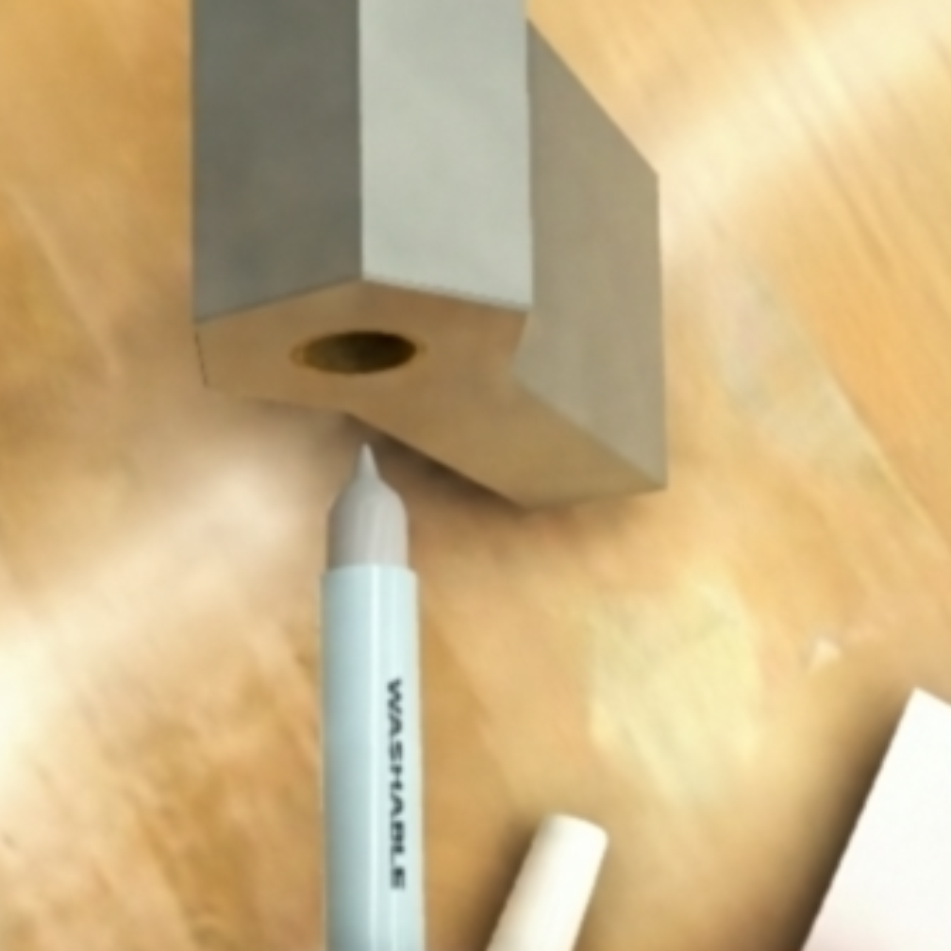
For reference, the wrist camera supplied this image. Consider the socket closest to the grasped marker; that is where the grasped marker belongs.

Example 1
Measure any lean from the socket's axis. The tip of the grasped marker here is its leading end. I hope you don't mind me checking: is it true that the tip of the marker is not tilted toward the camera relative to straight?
Yes

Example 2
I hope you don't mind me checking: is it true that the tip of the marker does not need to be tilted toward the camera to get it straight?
No

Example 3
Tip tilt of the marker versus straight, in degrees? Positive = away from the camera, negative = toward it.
+2°

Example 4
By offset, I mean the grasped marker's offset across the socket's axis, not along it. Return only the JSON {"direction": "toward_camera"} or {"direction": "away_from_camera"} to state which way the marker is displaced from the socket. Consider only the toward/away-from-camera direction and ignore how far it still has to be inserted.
{"direction": "away_from_camera"}

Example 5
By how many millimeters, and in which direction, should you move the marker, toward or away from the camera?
4.1 mm toward the camera

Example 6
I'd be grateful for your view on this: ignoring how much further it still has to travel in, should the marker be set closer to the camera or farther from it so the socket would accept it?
closer
